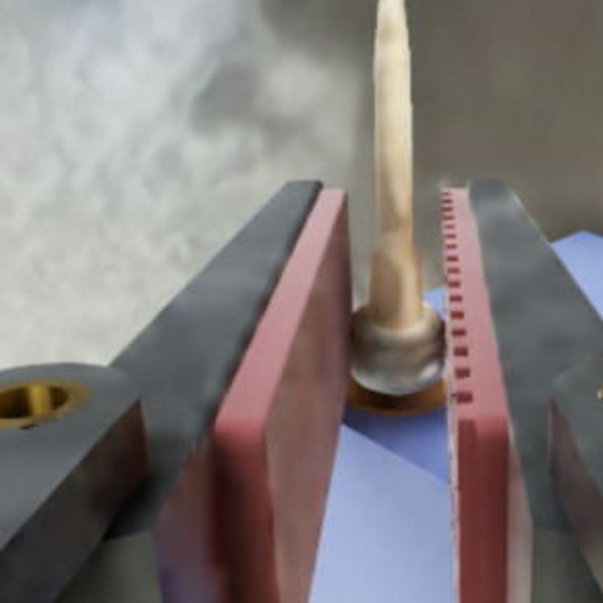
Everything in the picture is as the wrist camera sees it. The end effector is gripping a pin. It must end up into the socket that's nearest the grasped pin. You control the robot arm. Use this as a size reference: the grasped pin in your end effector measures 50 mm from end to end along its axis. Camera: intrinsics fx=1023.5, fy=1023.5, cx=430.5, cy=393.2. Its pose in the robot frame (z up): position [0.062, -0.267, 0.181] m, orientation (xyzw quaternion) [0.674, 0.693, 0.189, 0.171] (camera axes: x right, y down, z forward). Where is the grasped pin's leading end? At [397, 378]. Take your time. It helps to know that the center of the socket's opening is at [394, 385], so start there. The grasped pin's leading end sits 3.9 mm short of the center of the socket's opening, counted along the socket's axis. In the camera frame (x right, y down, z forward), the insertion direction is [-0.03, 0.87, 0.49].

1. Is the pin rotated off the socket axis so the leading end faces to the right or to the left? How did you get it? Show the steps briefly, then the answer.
Leading end at [397, 378]
30 mm back along its center line: [394, 165]
If it were straight, that would be at [402, 145]
The difference has a component of 7.4 px to the left
At about 9.04 px/mm, that's 7.4 / 9.04 = 0.8 mm
Its back end leans asin(0.8 / 30) = 2° that way, so its leading end points to the right
=> right

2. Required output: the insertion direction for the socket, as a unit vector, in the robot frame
[1.00, 0.00, 0.00]

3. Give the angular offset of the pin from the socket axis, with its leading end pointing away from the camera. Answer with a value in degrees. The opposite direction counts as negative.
+11

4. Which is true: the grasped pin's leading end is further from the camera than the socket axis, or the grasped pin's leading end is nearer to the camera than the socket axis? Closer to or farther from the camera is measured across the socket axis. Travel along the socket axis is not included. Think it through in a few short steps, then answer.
Leading end at [397, 378], socket at [394, 385]
Gap along the axis ≈ 3.9 mm
Pushed straight in, it lands at [397, 404]
Its miss has a component of 18.5 px nearer to the camera
Scale that way ≈ 3.76 px/mm
Offset = 18.5 / 3.76 = 4.9 mm
=> nearer

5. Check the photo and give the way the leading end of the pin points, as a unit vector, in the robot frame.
[0.98, 0.03, -0.19]

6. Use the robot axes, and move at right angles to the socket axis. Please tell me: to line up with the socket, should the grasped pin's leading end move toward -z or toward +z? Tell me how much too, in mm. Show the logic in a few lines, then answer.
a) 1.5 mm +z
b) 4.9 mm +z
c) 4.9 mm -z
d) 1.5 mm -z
Move to the right ≈ -0.4 mm, along [0.00, 1.00, 0.00]
Move further from the camera ≈ 4.9 mm, along [0.00, 0.00, -1.00]
z: -0.4 × 0.0 + 4.9 × -1.0 = -4.9 mm
=> c
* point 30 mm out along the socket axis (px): [398, 165]
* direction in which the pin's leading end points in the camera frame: [-0.01, 0.76, 0.65]
